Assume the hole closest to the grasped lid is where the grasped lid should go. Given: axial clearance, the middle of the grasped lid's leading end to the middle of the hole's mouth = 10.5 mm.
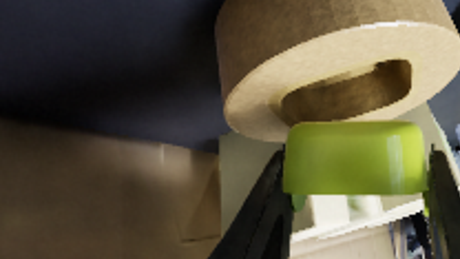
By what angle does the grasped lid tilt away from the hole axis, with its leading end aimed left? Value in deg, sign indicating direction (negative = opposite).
-16
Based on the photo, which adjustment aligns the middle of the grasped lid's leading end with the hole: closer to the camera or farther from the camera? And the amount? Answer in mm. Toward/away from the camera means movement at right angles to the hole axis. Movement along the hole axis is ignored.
Farther, 3.0 mm
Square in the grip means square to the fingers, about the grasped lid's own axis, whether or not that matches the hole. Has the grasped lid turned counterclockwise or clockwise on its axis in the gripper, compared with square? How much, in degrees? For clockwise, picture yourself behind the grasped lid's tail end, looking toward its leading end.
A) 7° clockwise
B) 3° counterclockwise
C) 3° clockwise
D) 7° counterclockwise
D
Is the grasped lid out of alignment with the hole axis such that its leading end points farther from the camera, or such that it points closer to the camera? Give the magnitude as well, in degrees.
Closer, 16°
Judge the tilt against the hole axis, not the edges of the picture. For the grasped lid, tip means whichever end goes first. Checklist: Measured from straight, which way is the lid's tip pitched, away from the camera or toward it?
The tip is pitched 16° toward the camera.
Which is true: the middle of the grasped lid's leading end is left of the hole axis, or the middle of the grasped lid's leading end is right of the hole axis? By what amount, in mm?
Left, 0.3 mm
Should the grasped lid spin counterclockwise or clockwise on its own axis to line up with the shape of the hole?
Clockwise
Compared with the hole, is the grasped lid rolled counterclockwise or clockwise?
Counterclockwise
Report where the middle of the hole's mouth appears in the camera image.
(351, 97)
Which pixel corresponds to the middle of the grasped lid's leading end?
(358, 121)
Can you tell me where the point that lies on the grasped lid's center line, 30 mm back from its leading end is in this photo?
(360, 210)
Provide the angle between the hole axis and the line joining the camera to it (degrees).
68°
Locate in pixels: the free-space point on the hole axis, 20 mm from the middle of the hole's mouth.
(367, 148)
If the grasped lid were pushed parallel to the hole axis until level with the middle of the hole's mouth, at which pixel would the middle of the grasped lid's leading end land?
(350, 94)
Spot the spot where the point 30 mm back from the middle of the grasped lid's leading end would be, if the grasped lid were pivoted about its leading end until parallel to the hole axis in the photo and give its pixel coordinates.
(384, 208)
